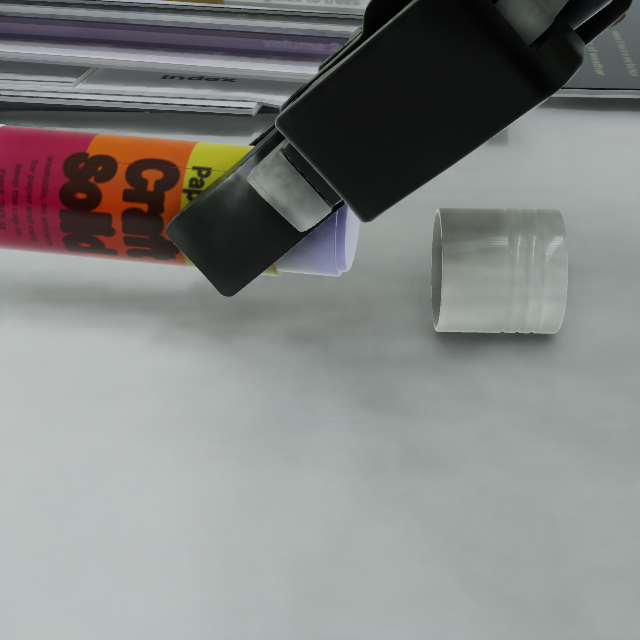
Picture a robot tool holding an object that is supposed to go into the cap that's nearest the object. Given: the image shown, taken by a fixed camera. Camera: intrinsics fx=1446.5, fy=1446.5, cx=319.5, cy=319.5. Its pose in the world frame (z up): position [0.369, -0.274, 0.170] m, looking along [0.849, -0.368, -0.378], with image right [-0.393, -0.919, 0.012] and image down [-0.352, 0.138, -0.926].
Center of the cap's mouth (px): [436, 269]
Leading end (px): [353, 219]
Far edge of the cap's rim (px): [431, 268]
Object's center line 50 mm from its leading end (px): [141, 199]
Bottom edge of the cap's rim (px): [435, 327]
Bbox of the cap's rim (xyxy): [431, 212, 442, 327]
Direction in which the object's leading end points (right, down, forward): [0.98, 0.10, -0.15]
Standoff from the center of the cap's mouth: 19.8 mm
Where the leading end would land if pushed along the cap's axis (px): [440, 219]
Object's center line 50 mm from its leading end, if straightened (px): [133, 217]
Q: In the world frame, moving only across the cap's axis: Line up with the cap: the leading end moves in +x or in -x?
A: +x
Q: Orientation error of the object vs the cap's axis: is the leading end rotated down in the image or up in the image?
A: Down
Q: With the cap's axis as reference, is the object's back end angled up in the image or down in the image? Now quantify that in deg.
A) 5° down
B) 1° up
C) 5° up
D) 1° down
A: C
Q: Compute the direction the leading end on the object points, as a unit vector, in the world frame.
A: [-0.55, -0.83, -0.02]
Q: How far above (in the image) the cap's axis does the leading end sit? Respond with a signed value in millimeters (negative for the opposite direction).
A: 11.6
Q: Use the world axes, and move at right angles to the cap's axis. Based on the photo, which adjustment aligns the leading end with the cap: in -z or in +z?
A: -z
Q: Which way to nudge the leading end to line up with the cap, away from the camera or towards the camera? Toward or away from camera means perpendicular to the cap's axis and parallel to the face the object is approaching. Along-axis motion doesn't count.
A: Away
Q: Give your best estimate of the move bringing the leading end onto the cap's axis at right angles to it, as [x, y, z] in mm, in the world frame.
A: [3.7, -1.5, -13.6]
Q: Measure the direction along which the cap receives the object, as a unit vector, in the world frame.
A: [-0.39, -0.92, 0.00]
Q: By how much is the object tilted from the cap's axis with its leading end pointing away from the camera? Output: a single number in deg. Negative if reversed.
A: -10
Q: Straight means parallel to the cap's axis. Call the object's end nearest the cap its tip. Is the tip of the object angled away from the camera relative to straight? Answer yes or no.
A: no
